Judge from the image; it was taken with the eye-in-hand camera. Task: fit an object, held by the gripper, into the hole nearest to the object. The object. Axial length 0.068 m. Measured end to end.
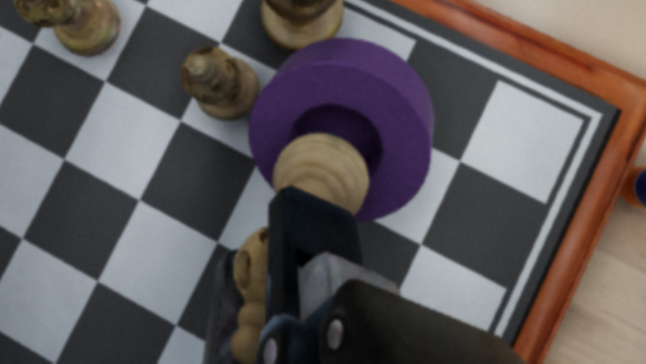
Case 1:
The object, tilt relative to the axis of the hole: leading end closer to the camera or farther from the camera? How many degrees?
0°
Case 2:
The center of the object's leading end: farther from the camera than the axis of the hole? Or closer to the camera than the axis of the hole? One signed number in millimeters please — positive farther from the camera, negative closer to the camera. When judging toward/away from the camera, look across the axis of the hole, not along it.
+3.2
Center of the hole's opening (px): [334, 148]
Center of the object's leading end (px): [323, 172]
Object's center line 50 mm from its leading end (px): [272, 291]
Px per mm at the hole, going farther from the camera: 2.6
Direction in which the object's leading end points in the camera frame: [0.31, -0.42, 0.85]
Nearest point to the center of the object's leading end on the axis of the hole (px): [328, 164]
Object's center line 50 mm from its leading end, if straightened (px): [275, 292]
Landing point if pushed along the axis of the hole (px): [330, 155]
